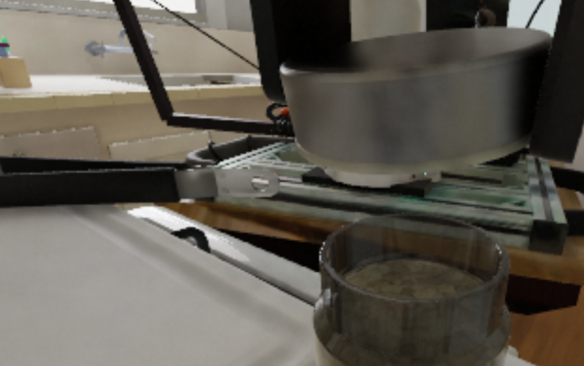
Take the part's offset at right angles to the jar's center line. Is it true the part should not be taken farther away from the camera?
Yes
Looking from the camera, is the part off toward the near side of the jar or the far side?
Far side
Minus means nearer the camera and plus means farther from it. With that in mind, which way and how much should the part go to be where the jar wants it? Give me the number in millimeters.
-2.4 mm
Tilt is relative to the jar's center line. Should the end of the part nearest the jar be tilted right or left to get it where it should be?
left
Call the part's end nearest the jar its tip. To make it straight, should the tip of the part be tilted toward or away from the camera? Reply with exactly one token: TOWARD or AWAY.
TOWARD
